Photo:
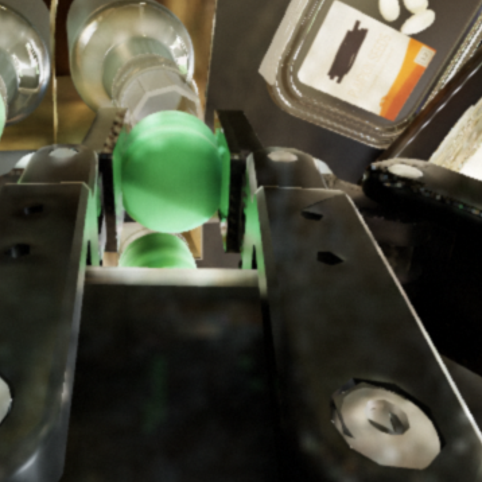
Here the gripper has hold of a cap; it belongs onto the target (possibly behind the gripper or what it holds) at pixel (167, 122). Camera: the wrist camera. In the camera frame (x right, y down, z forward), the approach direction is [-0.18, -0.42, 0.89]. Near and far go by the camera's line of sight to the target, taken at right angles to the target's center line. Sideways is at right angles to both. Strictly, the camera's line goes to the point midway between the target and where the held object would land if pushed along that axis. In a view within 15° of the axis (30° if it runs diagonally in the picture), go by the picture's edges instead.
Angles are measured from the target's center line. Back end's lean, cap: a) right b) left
b
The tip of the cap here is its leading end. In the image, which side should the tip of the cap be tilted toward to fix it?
Left
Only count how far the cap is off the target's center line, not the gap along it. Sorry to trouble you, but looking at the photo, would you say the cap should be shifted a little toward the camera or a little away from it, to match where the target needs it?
toward
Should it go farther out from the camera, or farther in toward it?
Farther in toward the camera, 7 mm.
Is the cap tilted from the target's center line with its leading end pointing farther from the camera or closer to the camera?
farther
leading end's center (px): (170,157)
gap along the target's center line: 5 mm
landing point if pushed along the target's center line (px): (166,149)
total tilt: 12°
